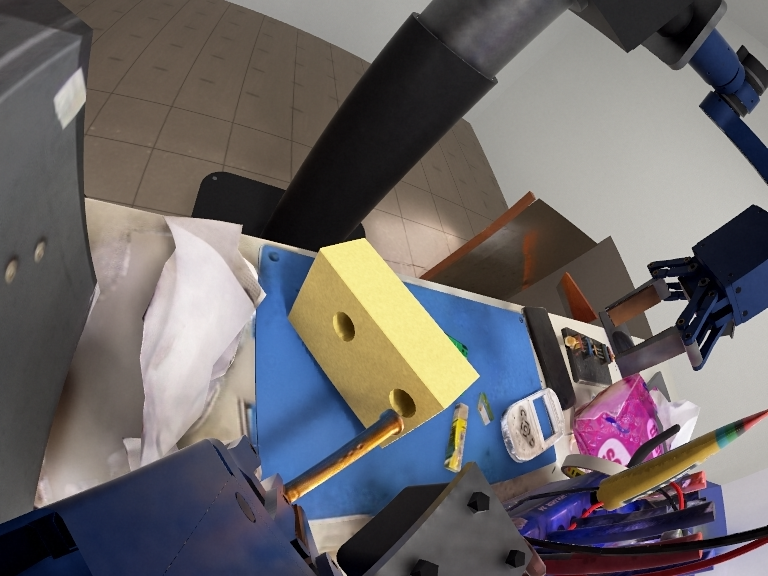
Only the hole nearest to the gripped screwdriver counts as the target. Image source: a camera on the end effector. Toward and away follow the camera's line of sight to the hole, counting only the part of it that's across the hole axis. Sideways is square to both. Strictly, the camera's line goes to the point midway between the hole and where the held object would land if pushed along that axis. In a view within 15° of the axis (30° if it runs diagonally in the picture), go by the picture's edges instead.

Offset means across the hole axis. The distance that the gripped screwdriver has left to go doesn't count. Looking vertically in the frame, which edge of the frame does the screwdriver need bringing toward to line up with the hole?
The top edge

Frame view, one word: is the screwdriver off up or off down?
down

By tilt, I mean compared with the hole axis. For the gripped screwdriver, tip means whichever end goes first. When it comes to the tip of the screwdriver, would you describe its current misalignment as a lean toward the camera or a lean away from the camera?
Toward

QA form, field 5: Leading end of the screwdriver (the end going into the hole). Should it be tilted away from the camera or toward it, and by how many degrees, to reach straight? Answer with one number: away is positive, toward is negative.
11°
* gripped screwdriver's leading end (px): [397, 418]
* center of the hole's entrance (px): [402, 403]
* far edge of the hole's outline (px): [394, 409]
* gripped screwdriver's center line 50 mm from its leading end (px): [324, 470]
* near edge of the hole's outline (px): [410, 396]
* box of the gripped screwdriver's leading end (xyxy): [387, 407, 406, 429]
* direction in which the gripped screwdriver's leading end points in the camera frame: [0.73, -0.36, 0.58]
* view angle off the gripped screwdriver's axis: 64 degrees
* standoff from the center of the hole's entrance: 7.7 mm
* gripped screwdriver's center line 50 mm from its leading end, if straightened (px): [329, 468]
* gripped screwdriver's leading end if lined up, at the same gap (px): [393, 410]
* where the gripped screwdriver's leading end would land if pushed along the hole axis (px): [405, 411]
